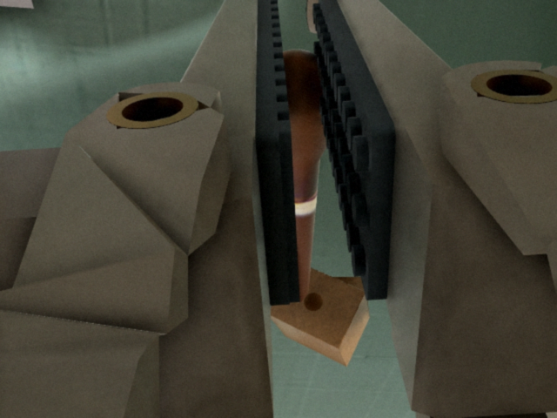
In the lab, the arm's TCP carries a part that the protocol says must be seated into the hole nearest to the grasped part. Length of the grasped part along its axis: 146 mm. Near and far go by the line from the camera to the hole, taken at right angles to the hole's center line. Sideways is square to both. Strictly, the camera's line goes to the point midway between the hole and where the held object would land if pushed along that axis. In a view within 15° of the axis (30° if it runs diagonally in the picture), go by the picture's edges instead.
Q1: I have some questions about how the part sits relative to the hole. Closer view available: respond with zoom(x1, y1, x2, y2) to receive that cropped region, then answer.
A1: zoom(250, 260, 350, 360)
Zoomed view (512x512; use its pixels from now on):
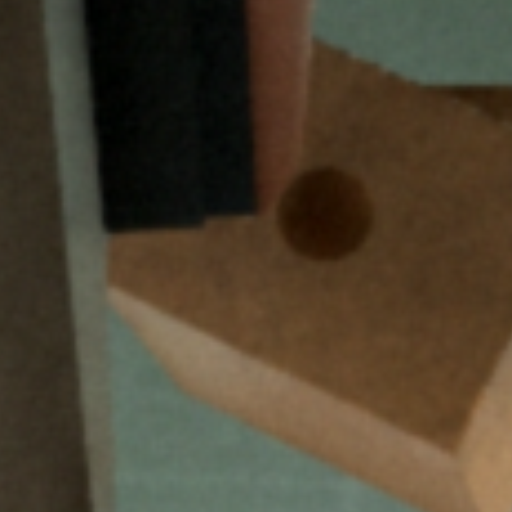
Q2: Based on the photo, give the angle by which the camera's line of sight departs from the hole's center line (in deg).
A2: 16°
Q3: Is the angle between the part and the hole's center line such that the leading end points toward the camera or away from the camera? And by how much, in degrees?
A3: Away, 4°
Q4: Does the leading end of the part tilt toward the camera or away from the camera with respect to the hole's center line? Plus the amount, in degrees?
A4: Away, 4°
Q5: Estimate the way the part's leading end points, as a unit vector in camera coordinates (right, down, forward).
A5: [0.04, 0.39, 0.92]
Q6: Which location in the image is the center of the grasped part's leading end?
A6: (254, 194)
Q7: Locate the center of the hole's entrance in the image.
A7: (325, 214)
